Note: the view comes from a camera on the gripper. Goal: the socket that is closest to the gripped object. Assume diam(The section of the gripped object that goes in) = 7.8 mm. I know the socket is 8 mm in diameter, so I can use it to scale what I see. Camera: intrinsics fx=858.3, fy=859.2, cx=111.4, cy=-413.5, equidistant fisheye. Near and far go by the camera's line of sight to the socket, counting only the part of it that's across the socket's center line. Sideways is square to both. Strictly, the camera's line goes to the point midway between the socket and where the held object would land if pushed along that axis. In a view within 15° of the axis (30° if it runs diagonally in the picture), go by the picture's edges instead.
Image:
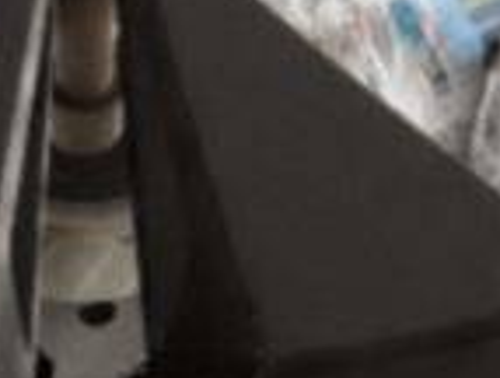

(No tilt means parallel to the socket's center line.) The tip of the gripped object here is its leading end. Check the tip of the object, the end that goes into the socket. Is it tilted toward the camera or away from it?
Toward the camera
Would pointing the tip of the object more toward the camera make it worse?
Yes
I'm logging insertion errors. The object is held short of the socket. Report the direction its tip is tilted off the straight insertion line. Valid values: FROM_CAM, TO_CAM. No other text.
TO_CAM
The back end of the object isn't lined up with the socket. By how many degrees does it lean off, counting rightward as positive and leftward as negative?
+13°
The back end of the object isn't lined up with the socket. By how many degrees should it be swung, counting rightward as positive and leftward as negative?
-13°
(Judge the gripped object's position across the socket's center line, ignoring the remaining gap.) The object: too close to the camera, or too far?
Too far
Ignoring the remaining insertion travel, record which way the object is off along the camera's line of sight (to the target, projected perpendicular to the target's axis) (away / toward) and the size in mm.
Away, 5 mm
